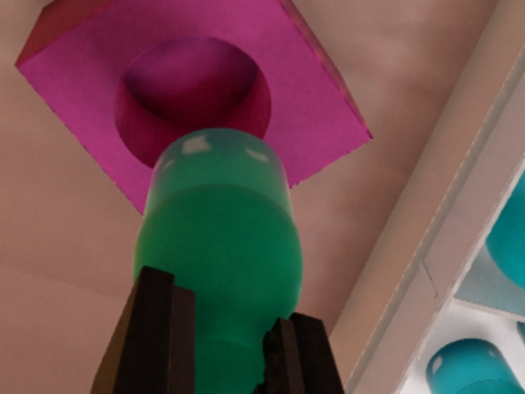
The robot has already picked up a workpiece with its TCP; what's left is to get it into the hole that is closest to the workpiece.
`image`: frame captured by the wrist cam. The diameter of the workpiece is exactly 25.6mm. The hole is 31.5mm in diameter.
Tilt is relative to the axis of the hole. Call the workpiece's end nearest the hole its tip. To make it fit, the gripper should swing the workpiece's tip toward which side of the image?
Left

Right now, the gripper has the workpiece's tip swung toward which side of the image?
Right

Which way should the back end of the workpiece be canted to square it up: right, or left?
It should be canted right.

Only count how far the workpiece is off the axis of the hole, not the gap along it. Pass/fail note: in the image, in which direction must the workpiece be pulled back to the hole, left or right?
Left

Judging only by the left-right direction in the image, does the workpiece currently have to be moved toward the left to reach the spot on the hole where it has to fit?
Yes

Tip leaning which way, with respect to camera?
Toward the camera.

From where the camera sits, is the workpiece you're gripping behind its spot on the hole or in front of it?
Behind

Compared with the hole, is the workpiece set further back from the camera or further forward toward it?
Further back

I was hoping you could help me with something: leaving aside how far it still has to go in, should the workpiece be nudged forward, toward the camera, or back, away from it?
forward
